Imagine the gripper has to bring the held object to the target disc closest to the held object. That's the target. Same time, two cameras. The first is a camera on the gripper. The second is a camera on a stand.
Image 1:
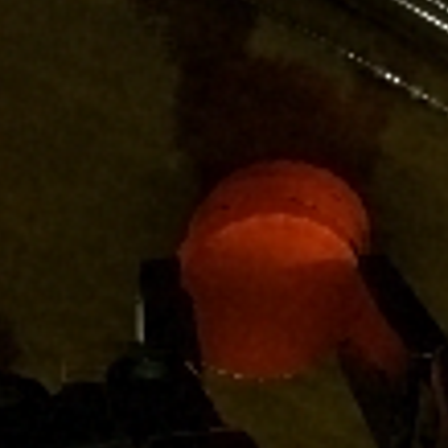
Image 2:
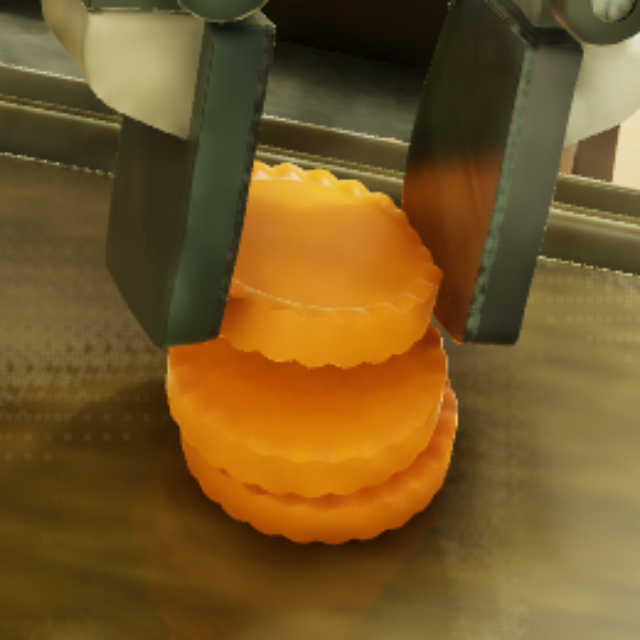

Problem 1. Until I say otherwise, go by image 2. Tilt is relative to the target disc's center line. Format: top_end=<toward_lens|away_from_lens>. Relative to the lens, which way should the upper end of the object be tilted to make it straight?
top_end=toward_lens
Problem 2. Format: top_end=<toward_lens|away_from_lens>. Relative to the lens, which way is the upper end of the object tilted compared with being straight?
top_end=away_from_lens
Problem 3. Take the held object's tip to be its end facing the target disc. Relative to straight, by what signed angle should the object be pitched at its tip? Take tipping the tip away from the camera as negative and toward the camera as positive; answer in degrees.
-15°
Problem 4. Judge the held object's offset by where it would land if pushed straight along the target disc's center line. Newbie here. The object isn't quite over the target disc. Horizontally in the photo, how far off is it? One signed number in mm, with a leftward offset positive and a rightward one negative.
+2.9 mm
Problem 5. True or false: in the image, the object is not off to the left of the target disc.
False
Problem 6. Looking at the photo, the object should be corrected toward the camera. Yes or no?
Yes
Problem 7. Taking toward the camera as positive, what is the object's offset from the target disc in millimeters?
-2.9 mm
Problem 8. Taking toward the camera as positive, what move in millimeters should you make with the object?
2.9 mm
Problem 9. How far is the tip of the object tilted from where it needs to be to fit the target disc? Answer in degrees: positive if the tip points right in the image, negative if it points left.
-5°
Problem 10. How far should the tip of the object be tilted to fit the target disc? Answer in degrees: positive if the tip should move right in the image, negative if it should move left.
+5°
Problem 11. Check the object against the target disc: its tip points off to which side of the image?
Left
